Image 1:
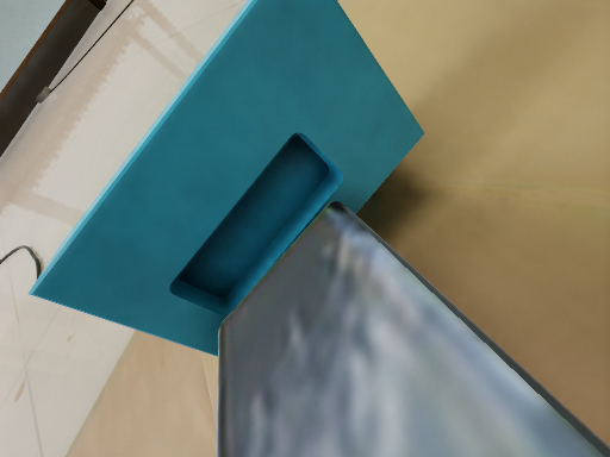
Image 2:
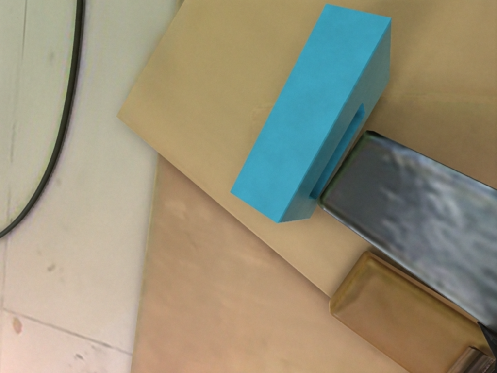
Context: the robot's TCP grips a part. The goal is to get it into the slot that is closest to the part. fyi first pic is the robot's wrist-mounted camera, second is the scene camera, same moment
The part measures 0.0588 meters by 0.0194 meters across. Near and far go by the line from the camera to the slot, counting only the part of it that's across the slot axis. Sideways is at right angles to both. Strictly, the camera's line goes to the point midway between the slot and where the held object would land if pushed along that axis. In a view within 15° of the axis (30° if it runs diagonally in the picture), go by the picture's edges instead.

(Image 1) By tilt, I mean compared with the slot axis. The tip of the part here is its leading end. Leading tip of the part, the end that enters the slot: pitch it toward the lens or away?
Toward the lens
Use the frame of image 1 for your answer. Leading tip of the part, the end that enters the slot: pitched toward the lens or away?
Away
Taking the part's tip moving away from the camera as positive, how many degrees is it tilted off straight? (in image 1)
5°
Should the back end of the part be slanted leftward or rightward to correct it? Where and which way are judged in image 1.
It should be slanted rightward.
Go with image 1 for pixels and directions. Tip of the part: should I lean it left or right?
Left.
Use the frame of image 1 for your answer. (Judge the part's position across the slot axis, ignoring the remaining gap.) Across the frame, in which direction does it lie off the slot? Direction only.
right
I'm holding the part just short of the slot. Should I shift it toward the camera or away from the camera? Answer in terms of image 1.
I should shift it toward the camera.
